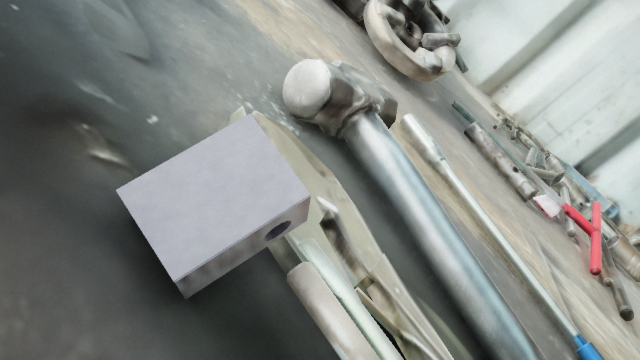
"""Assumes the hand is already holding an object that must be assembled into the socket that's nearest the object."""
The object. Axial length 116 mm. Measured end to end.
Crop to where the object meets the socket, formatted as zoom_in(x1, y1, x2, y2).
zoom_in(210, 180, 390, 360)
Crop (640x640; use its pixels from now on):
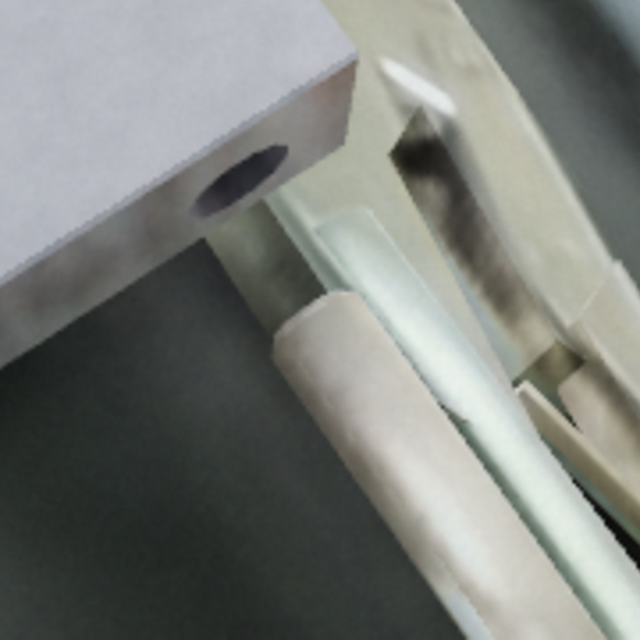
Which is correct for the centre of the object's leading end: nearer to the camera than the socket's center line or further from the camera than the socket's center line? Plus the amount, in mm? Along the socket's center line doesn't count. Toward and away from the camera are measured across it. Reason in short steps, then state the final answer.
Leading end at (307, 314), socket at (238, 181)
Gap along the axis ≈ 12.4 mm
Pushed straight in, it lands at (233, 210)
Its miss has a component of 20.4 px further from the camera
Scale that way ≈ 2.72 px/mm
Offset = 20.4 / 2.72 = 7.5 mm
Answer: Further, 7.5 mm
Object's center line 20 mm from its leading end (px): (432, 491)
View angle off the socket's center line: 75 deg
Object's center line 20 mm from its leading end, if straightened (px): (432, 491)
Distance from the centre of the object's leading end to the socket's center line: 7.8 mm
